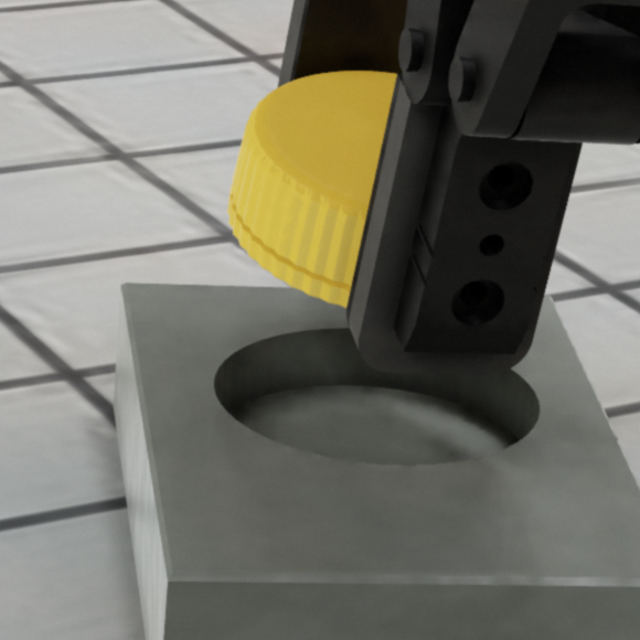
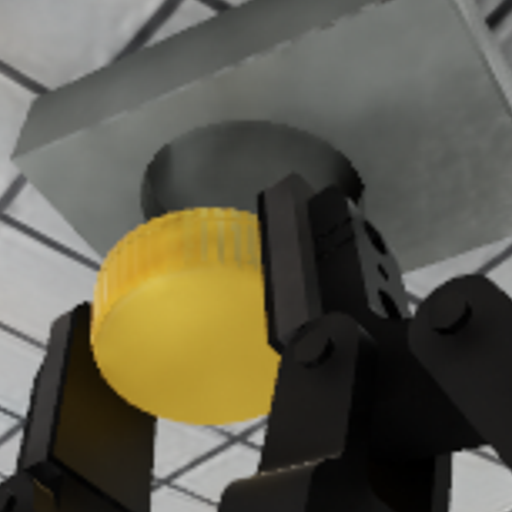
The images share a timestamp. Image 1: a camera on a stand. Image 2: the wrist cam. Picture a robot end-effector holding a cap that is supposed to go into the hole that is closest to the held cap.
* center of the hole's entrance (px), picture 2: (252, 206)
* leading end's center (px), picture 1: (381, 233)
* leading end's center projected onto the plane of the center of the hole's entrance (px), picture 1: (368, 371)
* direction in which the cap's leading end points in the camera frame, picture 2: [0.02, -0.44, 0.90]
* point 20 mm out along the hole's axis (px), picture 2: (244, 290)
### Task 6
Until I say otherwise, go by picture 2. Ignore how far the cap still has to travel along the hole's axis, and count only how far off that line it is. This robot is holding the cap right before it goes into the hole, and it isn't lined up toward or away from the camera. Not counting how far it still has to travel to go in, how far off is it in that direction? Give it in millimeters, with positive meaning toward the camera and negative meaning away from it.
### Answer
-4 mm
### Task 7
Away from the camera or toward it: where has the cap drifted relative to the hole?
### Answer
Away from it
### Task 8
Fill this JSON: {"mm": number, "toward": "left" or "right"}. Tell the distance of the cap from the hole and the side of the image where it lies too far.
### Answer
{"mm": 6, "toward": "left"}
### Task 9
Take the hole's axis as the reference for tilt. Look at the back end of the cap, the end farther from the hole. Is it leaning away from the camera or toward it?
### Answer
Toward it
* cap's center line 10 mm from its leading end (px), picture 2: (210, 338)
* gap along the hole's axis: 1.9 cm
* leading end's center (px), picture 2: (210, 297)
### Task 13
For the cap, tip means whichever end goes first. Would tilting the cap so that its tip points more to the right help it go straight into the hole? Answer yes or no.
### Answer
yes
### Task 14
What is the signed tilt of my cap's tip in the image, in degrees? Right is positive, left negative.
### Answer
-6°
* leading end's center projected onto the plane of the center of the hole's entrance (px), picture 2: (220, 219)
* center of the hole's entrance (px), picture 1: (377, 393)
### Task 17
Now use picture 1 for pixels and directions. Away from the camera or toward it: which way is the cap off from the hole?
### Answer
away
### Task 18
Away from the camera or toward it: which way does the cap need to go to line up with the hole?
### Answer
toward
